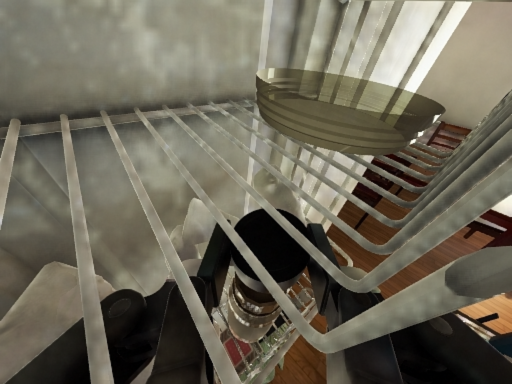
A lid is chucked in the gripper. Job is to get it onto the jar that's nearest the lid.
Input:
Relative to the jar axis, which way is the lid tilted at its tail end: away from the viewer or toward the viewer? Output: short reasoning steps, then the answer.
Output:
If it were straight, the lid would be seen about 31° from end-on
It's seen about 25° from end-on
Its tail end leans 31 - 25 = 6° toward the viewer, so its leading end points away from the viewer
Answer: toward
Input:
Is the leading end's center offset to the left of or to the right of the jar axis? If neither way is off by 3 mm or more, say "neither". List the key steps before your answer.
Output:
Leading end at [268, 253], jar at [261, 275]
Gap along the axis ≈ 26.5 mm
Pushed straight on, it lands at [263, 273]
Its miss has a component of 0.5 px to the right
Scale that way ≈ 1.42 px/mm
Offset = 0.5 / 1.42 = 0.4 mm
Answer: neither
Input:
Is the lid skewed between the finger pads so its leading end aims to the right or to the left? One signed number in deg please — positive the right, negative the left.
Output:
0
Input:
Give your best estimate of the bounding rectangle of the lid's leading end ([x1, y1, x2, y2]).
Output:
[232, 223, 305, 293]
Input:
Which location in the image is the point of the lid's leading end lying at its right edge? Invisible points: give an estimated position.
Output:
[305, 264]
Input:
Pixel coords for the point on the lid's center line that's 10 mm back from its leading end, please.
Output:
[269, 246]
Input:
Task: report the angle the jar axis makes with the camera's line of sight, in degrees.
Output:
25
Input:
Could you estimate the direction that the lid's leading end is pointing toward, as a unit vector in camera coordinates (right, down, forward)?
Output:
[0.02, 0.69, 0.72]
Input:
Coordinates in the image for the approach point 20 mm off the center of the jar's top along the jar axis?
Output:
[265, 261]
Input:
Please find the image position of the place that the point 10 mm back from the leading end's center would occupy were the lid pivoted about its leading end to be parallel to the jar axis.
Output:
[271, 245]
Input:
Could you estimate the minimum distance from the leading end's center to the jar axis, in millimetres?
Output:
2.0
